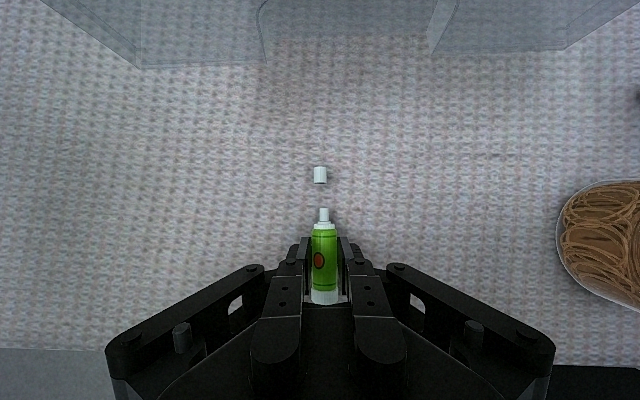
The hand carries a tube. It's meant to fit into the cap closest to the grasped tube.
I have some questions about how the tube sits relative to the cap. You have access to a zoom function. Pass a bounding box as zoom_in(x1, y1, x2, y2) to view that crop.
zoom_in(270, 150, 370, 250)
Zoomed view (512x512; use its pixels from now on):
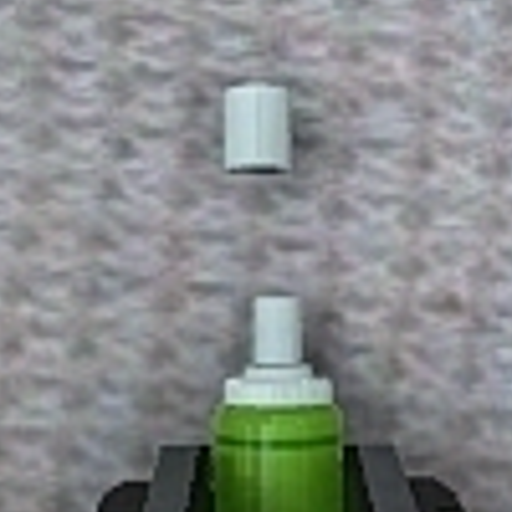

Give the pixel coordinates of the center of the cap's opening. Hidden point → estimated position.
[256, 169]

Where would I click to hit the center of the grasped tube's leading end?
[276, 298]

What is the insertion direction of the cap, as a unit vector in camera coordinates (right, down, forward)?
[-0.01, -1.00, 0.04]

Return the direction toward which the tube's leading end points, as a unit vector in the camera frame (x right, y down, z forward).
[-0.01, -1.00, 0.04]

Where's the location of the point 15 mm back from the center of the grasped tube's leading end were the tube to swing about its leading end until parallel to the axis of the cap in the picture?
[278, 407]

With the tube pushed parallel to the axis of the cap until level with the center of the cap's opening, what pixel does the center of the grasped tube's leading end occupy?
[275, 167]

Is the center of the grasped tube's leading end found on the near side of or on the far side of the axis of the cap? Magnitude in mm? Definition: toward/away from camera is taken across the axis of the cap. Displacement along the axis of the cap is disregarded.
Hard to tell from this view: somewhere between 25.0 mm to the near side and 2.0 mm to the far side. A closer look or another angle would help.
